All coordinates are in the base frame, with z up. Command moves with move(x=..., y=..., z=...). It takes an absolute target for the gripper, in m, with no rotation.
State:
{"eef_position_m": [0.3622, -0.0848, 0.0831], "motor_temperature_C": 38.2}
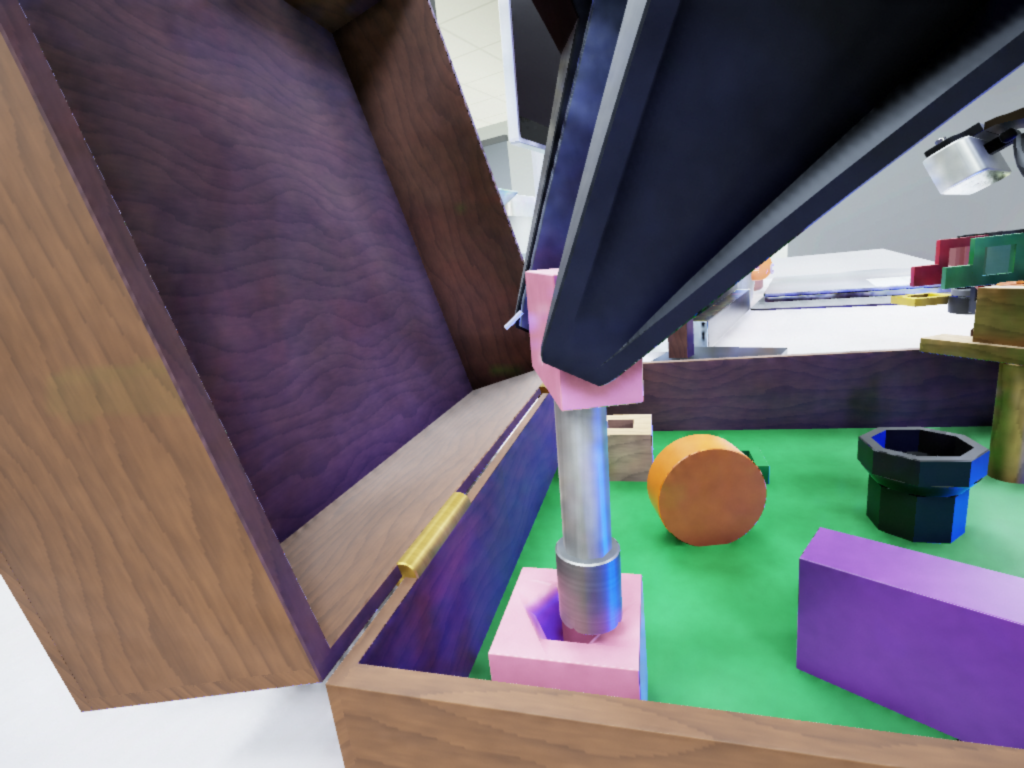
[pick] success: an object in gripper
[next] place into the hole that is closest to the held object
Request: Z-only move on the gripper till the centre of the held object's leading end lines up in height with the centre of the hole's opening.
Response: move(x=0.3622, y=-0.0848, z=0.0811)
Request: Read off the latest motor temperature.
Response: 38.2 C
